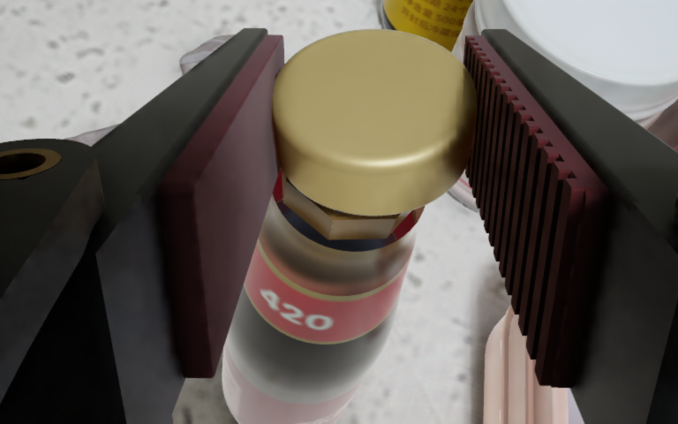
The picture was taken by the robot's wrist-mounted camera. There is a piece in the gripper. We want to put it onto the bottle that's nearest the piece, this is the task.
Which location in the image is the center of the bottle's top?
(357, 153)
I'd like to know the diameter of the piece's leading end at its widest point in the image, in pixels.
194 px
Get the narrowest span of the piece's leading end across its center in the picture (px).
139 px
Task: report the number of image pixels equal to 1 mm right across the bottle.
5.6
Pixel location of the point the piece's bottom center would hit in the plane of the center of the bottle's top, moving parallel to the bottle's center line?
(367, 156)
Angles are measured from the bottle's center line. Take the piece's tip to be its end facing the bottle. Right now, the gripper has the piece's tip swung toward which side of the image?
Right
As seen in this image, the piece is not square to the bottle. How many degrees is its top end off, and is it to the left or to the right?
12 degrees, to the left
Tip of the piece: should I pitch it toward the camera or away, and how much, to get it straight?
Away, 9°
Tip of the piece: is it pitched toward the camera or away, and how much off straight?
Toward, 9°
